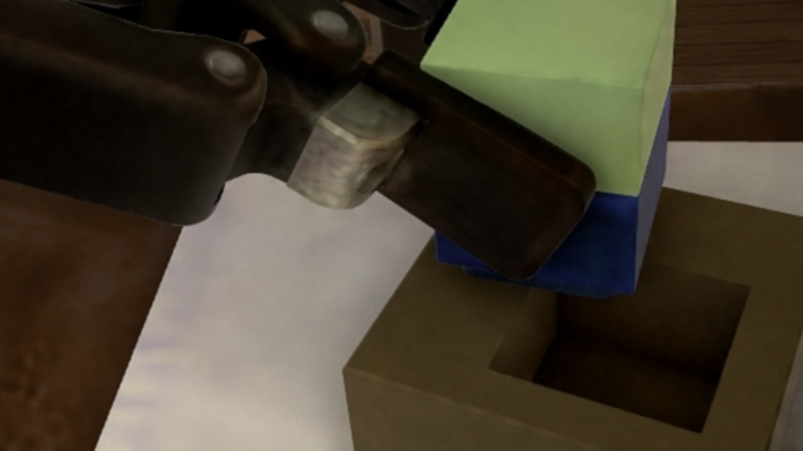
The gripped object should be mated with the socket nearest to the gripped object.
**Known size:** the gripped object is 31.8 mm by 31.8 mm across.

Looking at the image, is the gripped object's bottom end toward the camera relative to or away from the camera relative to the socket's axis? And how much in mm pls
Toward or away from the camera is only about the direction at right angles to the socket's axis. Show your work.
Lower end at (554, 237), socket at (622, 327)
Gap along the axis ≈ 1.4 mm
Pushed straight in, it lands at (554, 244)
Its miss has a component of 78.8 px away from the camera
Scale that way ≈ 4.17 px/mm
Offset = 78.8 / 4.17 = 18.9 mm
Final answer: Away, 18.9 mm
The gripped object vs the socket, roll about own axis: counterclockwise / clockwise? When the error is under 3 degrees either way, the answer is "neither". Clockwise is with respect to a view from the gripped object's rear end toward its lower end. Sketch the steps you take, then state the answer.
Across its lower end, its midline runs from (479, 226) to (633, 250)
Matched to the socket, that would run from (482, 221) to (631, 255)
So it's rolled about 7° counterclockwise
Final answer: Counterclockwise
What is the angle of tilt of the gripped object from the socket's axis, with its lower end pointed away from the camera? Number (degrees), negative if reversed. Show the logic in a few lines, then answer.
Lower end at (554, 237)
30 mm back along its center line: (553, 91)
If it were straight, that would be at (555, 92)
The difference has a component of 0.9 px away from the camera
At about 3.56 px/mm, that's 0.9 / 3.56 = 0.3 mm
Its rear end leans asin(0.3 / 30) = 1° that way, so its lower end points toward the camera
Final answer: -1
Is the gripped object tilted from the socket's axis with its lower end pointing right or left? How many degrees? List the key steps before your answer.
Lower end at (554, 237)
30 mm back along its center line: (553, 91)
If it were straight, that would be at (555, 92)
The difference has a component of 2.3 px left
At about 6.51 px/mm, that's 2.3 / 6.51 = 0.4 mm
Its rear end leans asin(0.4 / 30) = 1° that way, so its lower end points right
Final answer: Right, 1 degree
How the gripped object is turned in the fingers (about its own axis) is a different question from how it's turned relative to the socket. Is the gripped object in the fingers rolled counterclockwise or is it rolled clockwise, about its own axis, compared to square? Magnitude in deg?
Counterclockwise, 6 degrees
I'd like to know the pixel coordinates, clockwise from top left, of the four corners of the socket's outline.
(557, 239), (751, 286), (701, 434), (487, 368)
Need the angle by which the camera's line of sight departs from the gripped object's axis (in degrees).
50 degrees
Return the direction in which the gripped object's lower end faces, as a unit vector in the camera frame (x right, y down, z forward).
[0.11, 0.81, 0.58]
